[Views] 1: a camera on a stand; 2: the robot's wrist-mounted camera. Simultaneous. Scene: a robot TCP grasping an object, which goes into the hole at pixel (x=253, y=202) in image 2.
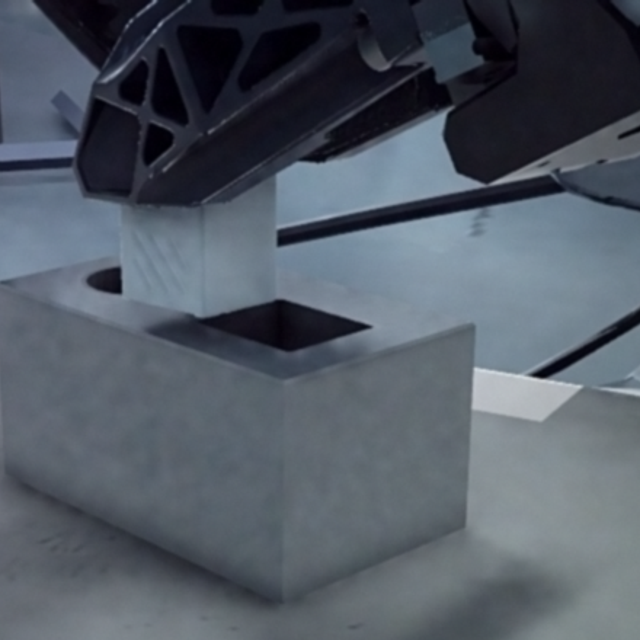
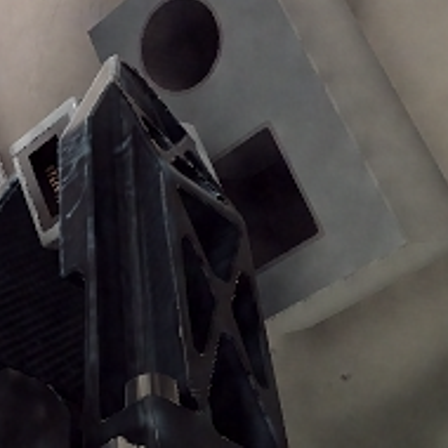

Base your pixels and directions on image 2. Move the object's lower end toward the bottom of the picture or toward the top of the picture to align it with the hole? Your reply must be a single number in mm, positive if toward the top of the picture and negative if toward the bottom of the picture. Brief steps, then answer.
Leading end at (181, 188), hole at (253, 202)
Gap along the axis ≈ 4.2 mm
Pushed straight in, it lands at (194, 189)
Its miss has a component of 12.7 px toward the top of the picture
Scale that way ≈ 5.26 px/mm
Offset = 12.7 / 5.26 = 2.4 mm
=> -2.4
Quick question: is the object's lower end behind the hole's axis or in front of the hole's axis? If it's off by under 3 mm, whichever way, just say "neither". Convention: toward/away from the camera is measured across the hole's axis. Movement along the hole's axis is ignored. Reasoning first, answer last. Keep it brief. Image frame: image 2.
Image 2: leading end at (181, 188), hole at (253, 202)
Image 1: leading end at (199, 300), hole at (284, 324)
Let g be the gap along the axis, d the offset away from image 2's camera, and s the offset downward in image 2
s ≈ -2.4 mm
In image 2 it looks 13.7 mm out along the axis: 0.52 g + 0.86 d + 0.01 s = 13.7
In image 1 it looks 3.7 mm out along the axis: 0.96 g - 0.07 d - 0.29 s = 3.7
Solving: g = 4.1 mm, d = 13.5 mm
=> behind
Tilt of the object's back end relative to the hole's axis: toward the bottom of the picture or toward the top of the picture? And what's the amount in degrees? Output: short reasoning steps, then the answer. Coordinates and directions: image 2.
Leading end at (181, 188)
30 mm back along its center line: (77, 174)
If it were straight, that would be at (75, 185)
The difference has a component of 11.3 px toward the top of the picture
At about 6.08 px/mm, that's 11.3 / 6.08 = 1.9 mm
Its back end leans asin(1.9 / 30) = 4° that way, so its leading end points toward the bottom of the picture
=> up, 4°
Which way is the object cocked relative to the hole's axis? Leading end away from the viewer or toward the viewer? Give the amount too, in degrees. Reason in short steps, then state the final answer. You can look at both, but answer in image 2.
Leading end at (181, 188)
30 mm back along its center line: (77, 174)
If it were straight, that would be at (75, 185)
The difference has a component of 0.8 px toward the viewer
At about 4.51 px/mm, that's 0.8 / 4.51 = 0.2 mm
Its back end leans asin(0.2 / 30) = 0° that way
=> 0°
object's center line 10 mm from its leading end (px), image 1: (198, 238)
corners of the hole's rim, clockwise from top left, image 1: (194, 321), (280, 298), (375, 326), (289, 352)
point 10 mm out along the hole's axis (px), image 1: (284, 263)
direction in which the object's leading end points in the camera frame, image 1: [0.02, 0.95, 0.31]
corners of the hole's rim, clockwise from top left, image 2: (192, 176), (267, 125), (320, 232), (238, 279)
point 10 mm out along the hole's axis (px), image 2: (224, 202)
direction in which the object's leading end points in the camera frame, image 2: [0.58, 0.15, 0.80]
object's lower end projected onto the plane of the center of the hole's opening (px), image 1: (199, 325)
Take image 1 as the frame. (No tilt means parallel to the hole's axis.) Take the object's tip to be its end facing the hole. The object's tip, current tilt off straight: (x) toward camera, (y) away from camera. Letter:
x
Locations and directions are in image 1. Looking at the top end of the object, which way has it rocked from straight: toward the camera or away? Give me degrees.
Away from the camera, 4°
